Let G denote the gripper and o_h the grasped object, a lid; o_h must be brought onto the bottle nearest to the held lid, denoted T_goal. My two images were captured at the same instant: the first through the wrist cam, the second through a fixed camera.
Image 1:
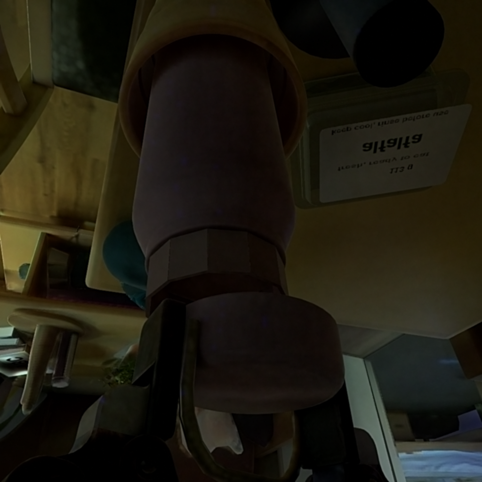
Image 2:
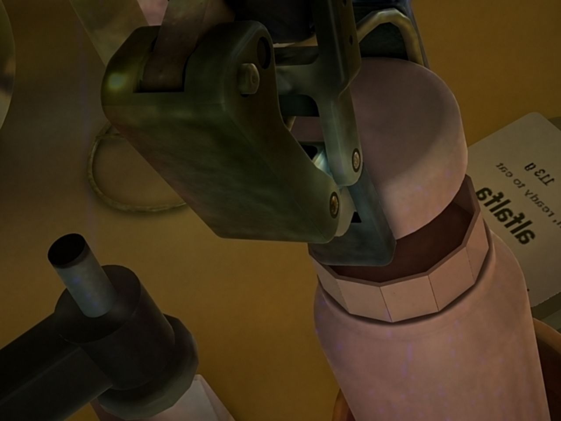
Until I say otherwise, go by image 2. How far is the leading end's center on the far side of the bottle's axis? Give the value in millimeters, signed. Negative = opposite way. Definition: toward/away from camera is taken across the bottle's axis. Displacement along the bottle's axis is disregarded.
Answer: 11.5
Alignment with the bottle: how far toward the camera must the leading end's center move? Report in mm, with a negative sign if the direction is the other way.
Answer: 11.5
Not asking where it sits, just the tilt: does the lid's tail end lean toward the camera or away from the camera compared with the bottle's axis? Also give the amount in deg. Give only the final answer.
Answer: toward, 4.2°
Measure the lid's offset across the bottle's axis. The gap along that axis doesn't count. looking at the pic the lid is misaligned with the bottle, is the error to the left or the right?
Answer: to the left
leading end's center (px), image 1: [251, 334]
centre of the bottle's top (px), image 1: [217, 310]
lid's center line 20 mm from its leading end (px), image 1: [251, 393]
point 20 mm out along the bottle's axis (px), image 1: [218, 363]
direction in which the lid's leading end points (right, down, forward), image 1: [0.01, -0.78, 0.62]
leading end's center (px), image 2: [367, 167]
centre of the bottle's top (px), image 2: [389, 215]
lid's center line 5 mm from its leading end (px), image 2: [363, 156]
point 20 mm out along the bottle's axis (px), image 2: [374, 168]
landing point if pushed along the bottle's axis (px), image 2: [375, 191]
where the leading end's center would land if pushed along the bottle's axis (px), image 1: [249, 307]
